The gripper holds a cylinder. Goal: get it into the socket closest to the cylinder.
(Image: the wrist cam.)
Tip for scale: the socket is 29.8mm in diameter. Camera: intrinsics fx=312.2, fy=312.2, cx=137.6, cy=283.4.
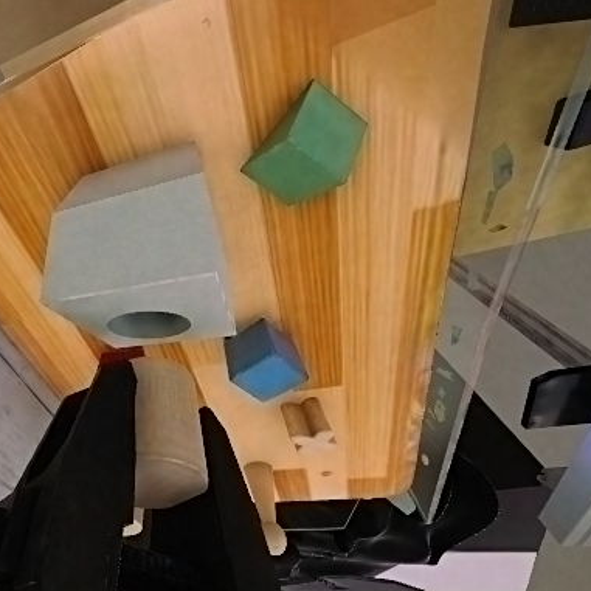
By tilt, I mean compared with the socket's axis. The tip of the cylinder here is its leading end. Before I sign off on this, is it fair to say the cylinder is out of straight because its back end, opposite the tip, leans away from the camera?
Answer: No
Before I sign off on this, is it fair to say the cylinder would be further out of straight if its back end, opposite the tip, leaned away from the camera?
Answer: No
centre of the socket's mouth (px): [148, 326]
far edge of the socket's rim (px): [149, 338]
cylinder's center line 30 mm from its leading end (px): [150, 486]
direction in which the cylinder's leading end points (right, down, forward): [0.03, -0.58, 0.81]
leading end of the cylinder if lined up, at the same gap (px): [150, 385]
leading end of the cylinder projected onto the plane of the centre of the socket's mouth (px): [148, 326]
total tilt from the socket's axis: 28 deg
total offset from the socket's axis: 0.2 mm
